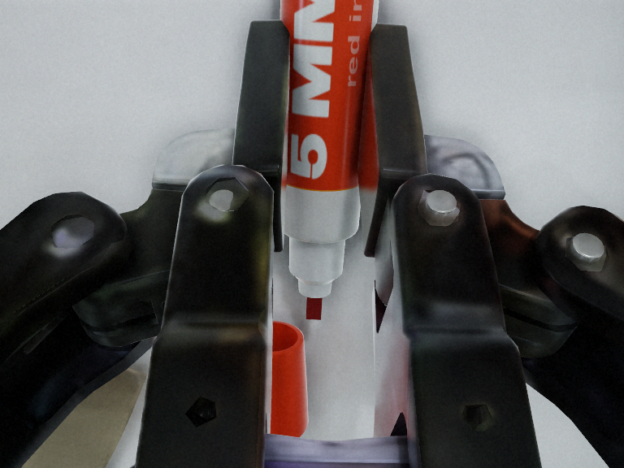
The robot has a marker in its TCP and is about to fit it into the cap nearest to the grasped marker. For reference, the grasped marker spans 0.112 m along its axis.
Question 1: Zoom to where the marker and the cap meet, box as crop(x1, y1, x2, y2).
crop(200, 150, 450, 400)
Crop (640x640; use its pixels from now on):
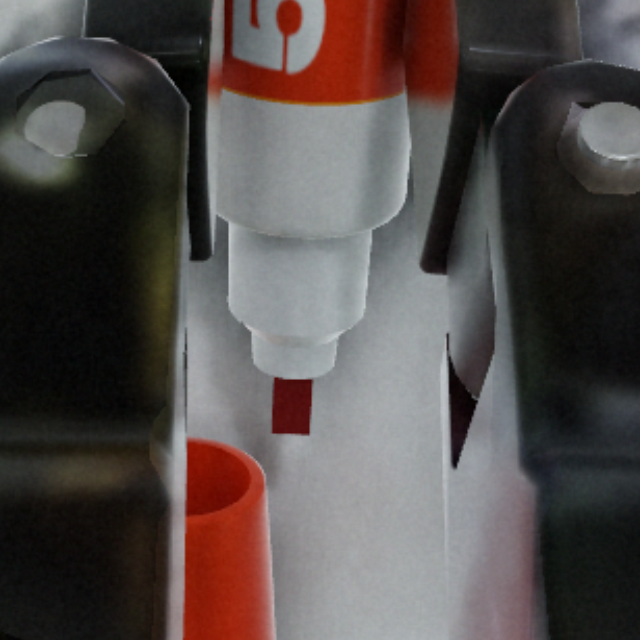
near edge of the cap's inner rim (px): (177, 516)
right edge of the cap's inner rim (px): (250, 479)
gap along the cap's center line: 7.0 mm
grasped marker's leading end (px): (290, 425)
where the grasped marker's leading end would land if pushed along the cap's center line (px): (287, 496)
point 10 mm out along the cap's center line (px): (182, 375)

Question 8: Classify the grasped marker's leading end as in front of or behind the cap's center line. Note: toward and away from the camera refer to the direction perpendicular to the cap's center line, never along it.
in front
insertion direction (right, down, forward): [-0.04, 0.92, 0.38]
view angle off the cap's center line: 58 degrees
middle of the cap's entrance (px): (181, 478)
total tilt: 1 degree
